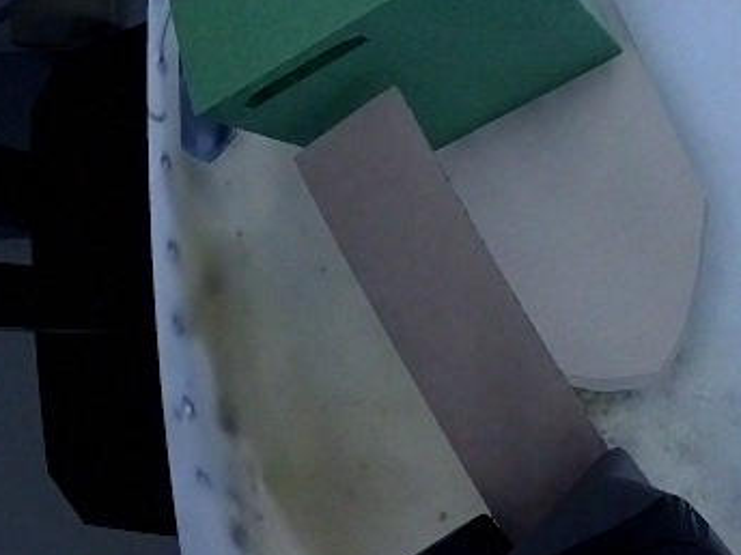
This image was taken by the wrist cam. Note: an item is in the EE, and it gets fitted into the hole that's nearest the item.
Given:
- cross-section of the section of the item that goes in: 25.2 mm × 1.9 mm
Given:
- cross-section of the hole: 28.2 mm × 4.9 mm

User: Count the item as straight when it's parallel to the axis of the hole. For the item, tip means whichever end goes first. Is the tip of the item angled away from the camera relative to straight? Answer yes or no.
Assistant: no
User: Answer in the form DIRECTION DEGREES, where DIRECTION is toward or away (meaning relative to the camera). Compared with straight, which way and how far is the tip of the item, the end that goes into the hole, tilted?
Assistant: toward 2
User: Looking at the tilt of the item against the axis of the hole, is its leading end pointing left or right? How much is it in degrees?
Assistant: Left, 9°
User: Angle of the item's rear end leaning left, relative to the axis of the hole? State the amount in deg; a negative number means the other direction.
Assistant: -9
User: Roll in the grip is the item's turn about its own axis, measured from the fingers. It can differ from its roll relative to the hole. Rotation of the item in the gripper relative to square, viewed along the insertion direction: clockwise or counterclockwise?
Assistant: Counterclockwise
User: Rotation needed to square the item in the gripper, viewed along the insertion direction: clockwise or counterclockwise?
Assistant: Clockwise
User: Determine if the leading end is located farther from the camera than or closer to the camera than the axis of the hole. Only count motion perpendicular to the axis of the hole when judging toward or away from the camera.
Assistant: Farther
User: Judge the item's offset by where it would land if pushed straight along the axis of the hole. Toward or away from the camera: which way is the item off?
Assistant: Away from the camera
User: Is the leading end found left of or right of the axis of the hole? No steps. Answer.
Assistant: Right
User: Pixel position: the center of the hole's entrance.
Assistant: x=302, y=72
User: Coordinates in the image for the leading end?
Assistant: x=342, y=122
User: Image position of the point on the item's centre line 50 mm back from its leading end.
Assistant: x=474, y=360
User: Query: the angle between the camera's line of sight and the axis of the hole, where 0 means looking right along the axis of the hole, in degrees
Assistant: 63°
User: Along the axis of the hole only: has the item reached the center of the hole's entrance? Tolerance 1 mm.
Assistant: No
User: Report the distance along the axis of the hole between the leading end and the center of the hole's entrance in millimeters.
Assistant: 10 mm
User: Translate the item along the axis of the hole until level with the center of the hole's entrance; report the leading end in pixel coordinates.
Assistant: x=328, y=77
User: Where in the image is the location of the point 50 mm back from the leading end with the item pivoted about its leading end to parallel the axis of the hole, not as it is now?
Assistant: x=433, y=378
